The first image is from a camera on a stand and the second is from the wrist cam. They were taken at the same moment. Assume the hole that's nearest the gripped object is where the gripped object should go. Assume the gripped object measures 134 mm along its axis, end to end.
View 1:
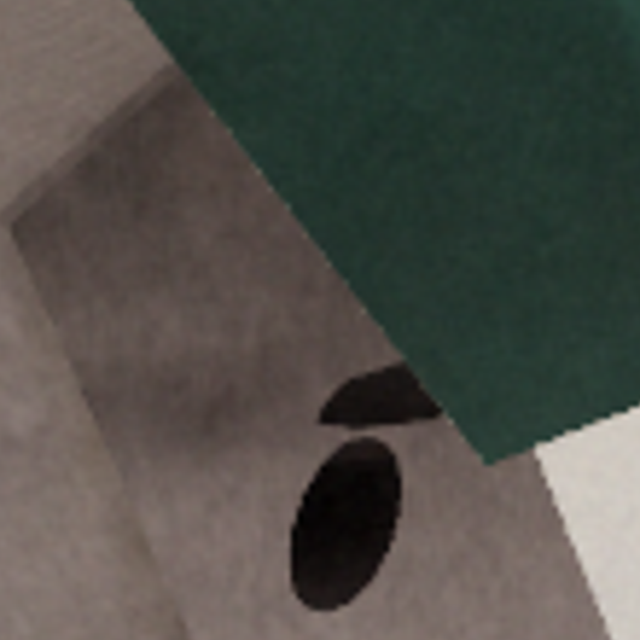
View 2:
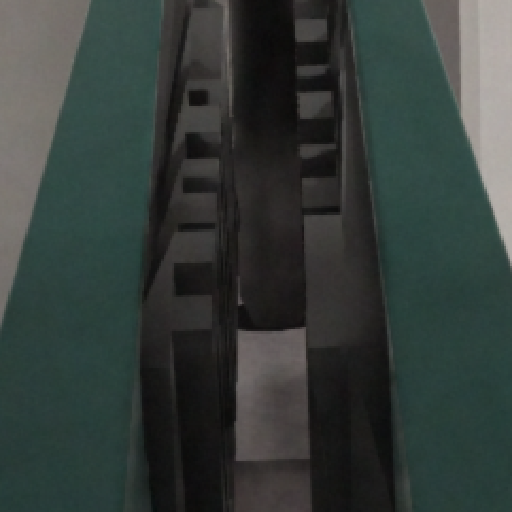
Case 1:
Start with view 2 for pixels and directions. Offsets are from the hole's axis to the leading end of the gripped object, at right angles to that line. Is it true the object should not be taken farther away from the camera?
No
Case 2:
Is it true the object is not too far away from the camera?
Yes
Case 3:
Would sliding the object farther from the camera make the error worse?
No
